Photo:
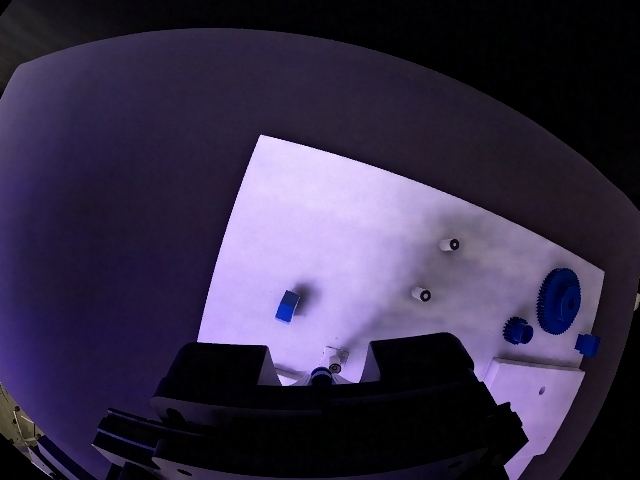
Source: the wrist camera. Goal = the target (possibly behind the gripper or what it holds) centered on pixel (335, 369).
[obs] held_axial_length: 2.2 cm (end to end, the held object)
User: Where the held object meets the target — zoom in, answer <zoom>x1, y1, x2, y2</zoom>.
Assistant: <zoom>250, 330, 350, 430</zoom>
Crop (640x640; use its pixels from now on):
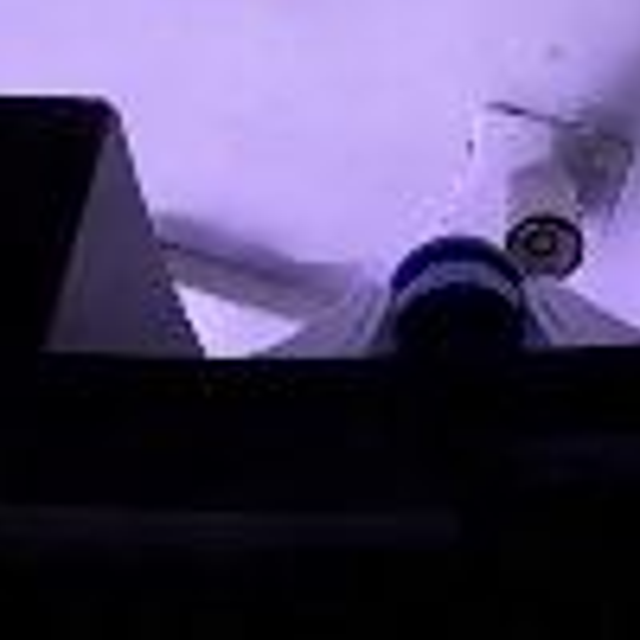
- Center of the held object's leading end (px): [459, 301]
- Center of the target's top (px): [544, 251]
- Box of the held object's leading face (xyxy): [385, 233, 532, 367]
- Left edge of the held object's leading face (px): [384, 305]
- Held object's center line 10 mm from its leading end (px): [461, 334]
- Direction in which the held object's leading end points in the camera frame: [-0.02, 0.18, 0.98]
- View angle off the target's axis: 25°
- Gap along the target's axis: 7.0 mm
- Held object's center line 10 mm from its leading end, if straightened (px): [459, 347]
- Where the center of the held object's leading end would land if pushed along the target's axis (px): [459, 271]
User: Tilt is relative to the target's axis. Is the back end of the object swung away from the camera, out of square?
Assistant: No
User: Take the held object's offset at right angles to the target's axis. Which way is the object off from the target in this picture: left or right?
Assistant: left
